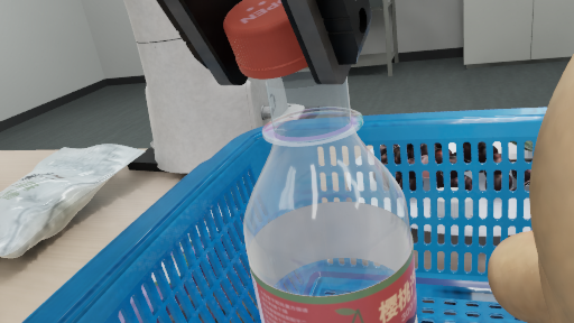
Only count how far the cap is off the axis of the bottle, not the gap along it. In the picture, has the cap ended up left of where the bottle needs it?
Yes
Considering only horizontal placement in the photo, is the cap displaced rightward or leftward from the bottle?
It's displaced leftward.
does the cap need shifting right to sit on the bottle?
yes
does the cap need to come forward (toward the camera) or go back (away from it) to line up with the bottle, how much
forward, 2.9 mm
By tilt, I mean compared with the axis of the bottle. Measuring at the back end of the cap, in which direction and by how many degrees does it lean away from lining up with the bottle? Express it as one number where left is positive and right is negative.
+9.3°
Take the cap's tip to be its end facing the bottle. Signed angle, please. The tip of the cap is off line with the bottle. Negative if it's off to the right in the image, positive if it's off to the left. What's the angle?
-9.3°
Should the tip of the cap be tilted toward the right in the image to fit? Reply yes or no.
no
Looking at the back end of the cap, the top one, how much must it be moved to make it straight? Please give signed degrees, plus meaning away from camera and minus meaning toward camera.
+17.6°
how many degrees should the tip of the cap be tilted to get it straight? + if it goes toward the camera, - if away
+17.6°
